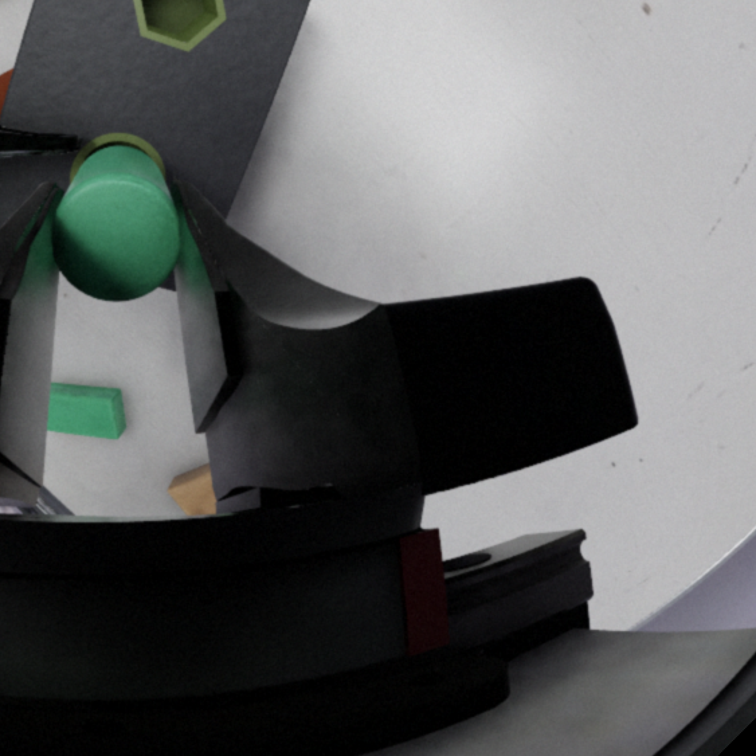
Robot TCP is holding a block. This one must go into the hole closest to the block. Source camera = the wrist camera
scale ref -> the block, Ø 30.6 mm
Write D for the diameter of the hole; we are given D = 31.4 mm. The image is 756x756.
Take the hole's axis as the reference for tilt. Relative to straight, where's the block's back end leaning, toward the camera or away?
It's leaning toward the camera.
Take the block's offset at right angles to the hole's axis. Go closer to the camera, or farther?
Farther.
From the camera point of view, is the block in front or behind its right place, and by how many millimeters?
In front, 8.0 mm
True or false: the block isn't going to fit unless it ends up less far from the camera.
False
